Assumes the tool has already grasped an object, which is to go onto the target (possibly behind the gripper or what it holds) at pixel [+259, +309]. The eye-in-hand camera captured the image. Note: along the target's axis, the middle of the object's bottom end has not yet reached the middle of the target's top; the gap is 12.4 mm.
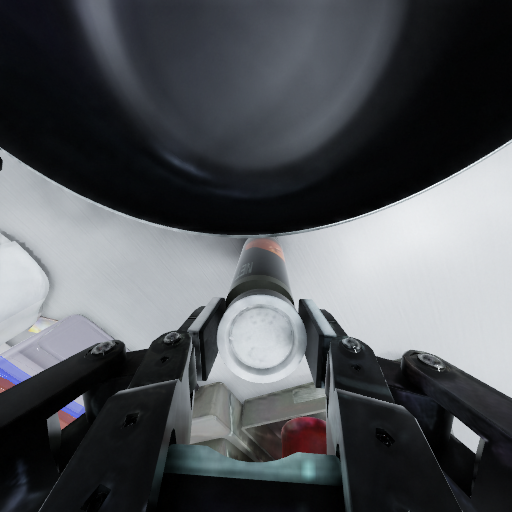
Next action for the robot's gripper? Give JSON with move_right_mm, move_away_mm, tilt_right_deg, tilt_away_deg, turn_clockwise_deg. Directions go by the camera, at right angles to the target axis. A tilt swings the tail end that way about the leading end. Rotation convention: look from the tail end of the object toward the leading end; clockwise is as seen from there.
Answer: {"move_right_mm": -1.7, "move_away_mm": -0.8, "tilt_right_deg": -1, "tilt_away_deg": 21, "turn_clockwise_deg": 0}
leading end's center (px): [261, 327]
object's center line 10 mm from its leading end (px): [261, 336]
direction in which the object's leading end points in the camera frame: [0.04, -0.05, 1.00]
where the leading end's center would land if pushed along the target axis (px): [262, 310]
